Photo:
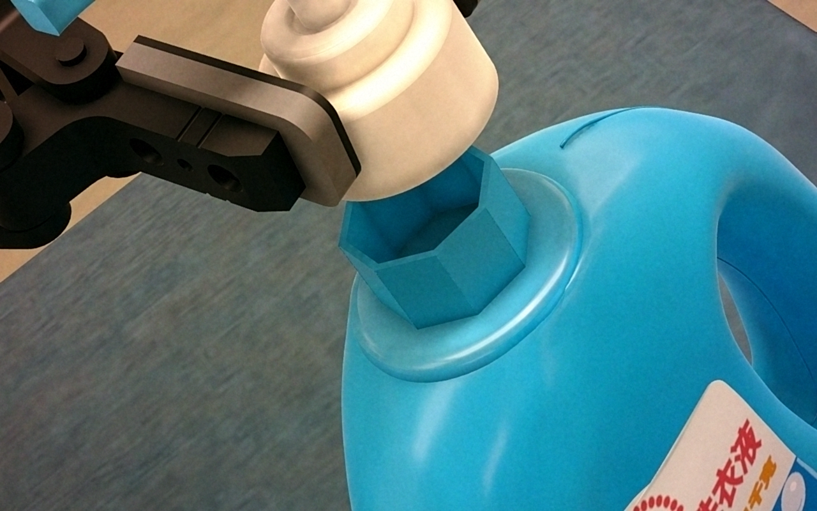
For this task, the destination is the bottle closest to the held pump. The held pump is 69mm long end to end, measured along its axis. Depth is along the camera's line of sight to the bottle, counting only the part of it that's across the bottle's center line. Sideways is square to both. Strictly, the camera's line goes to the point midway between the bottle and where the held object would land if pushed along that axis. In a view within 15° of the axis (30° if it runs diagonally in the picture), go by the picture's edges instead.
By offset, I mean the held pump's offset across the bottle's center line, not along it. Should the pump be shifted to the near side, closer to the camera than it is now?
Yes
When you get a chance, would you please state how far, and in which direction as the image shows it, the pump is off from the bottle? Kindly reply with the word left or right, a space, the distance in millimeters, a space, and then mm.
right 5.8 mm
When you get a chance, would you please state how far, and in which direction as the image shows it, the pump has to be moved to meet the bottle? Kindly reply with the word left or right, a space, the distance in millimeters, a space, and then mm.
left 5.8 mm
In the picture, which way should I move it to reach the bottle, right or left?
left
